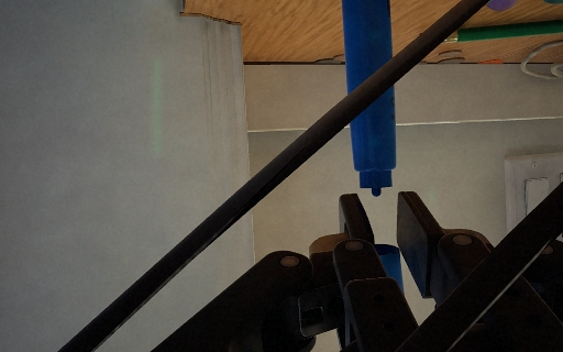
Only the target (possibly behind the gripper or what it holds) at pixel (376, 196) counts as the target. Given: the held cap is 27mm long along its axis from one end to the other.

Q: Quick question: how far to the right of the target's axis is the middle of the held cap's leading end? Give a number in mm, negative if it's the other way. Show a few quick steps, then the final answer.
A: Leading end at [379, 248], target at [376, 196]
Gap along the axis ≈ 18.8 mm
Pushed straight on, it lands at [376, 197]
Its miss has a component of 0.2 px left
Scale that way ≈ 2.72 px/mm
Offset = 0.2 / 2.72 = 0.1 mm
Final answer: -0.1

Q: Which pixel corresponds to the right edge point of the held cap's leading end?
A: [399, 248]

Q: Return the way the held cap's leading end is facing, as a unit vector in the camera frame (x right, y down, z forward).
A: [-0.05, -0.99, -0.12]
